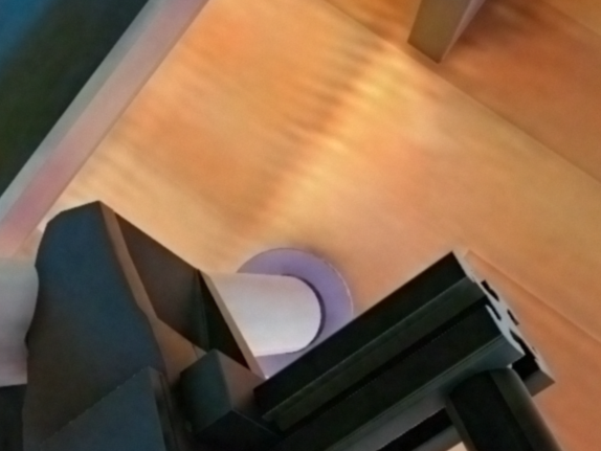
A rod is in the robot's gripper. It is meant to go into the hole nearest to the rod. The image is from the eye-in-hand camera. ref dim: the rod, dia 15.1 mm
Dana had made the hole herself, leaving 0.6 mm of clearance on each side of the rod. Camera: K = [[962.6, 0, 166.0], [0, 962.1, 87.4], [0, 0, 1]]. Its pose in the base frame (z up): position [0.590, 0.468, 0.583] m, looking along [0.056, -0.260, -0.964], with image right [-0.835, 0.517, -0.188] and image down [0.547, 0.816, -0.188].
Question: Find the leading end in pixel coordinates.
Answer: [286, 313]
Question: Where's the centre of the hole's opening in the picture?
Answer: [286, 313]
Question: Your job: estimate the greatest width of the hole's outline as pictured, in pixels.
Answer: 81 px
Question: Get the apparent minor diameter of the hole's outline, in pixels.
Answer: 77 px
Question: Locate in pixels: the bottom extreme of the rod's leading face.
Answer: [286, 352]
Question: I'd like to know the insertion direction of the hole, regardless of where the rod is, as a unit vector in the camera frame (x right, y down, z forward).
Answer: [0.19, 0.19, 0.96]
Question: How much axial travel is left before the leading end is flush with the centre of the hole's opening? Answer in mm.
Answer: Unclear when looking along the axis: about 0 to 13 mm. A look from the side would help.
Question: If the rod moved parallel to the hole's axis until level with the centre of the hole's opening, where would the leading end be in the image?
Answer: [287, 312]
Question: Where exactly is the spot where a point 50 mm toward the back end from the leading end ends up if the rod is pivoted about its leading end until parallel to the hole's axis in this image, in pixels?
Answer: [263, 326]
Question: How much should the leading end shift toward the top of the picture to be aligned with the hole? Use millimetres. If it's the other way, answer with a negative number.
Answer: -0.1
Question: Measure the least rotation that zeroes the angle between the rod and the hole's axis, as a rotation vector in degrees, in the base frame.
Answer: [-11, -14, 0]
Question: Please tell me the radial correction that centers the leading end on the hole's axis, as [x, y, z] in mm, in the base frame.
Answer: [0.3, -0.1, 0.0]
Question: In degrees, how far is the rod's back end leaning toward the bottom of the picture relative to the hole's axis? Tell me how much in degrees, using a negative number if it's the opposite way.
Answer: -1
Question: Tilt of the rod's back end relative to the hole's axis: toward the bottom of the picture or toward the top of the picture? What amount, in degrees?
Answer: Up, 1°
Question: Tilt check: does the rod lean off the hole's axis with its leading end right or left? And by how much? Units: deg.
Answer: Right, 18°
